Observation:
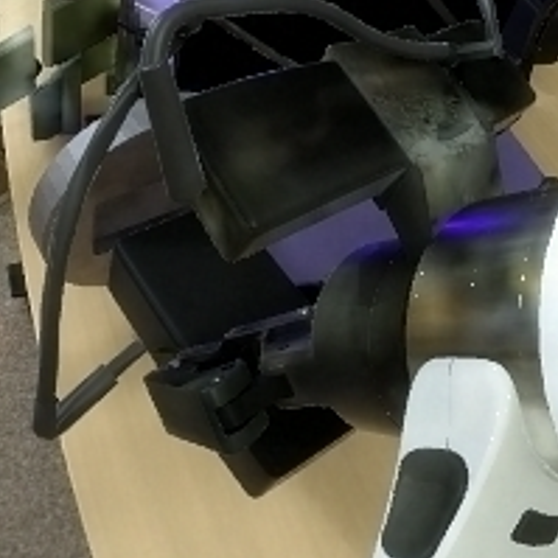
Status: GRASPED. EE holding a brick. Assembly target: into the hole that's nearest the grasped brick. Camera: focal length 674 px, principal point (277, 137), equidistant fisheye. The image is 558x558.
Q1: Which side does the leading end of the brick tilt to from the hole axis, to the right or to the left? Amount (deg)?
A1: 1.2° left
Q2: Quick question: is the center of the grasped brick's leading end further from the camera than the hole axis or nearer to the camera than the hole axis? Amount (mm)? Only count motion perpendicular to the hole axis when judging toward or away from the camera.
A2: Unclear from this view: somewhere between 1 mm further and 14 mm further. A closer look or another angle would help.
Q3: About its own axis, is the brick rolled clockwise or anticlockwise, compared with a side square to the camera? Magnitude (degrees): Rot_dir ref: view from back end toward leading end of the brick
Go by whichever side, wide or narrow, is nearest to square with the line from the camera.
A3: 27.1° clockwise
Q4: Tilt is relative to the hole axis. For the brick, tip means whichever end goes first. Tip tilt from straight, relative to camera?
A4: 2.9° toward the camera.
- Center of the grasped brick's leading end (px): (164, 239)
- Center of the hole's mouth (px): (154, 210)
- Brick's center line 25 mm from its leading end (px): (188, 273)
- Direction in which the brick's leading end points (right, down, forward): [-0.59, -0.68, 0.45]
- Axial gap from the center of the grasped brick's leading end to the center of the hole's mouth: 16 mm
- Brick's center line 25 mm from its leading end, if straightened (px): (186, 273)
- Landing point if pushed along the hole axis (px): (151, 219)
